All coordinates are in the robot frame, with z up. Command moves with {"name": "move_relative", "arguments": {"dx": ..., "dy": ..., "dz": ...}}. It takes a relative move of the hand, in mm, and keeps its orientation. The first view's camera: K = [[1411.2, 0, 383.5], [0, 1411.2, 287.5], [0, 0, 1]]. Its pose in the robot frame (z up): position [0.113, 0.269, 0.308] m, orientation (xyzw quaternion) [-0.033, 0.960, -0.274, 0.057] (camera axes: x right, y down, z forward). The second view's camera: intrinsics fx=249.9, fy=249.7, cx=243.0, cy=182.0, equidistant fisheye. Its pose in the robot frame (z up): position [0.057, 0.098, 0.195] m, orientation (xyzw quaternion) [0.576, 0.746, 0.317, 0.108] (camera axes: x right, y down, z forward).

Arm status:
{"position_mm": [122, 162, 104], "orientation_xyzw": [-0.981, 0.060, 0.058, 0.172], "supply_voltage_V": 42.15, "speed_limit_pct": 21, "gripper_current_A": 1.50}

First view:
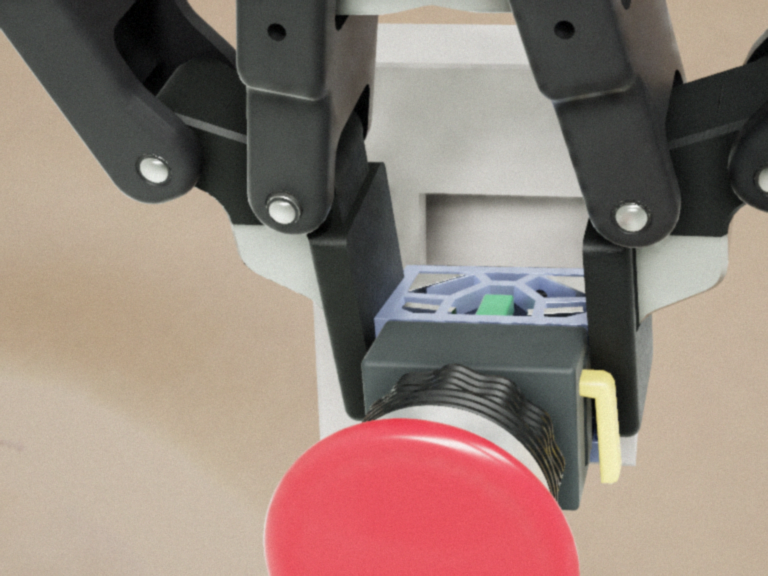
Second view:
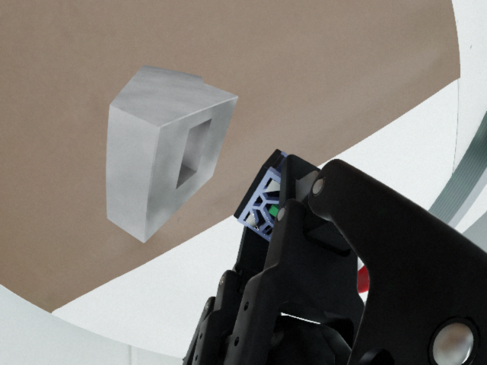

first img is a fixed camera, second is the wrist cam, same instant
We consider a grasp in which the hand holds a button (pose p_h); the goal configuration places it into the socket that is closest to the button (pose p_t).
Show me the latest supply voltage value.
42.15 V
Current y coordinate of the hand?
162
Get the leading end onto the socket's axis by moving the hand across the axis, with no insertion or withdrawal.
{"name": "move_relative", "arguments": {"dx": 2, "dy": 2, "dz": -3}}
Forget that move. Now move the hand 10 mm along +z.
{"name": "move_relative", "arguments": {"dx": 0, "dy": 0, "dz": 10}}
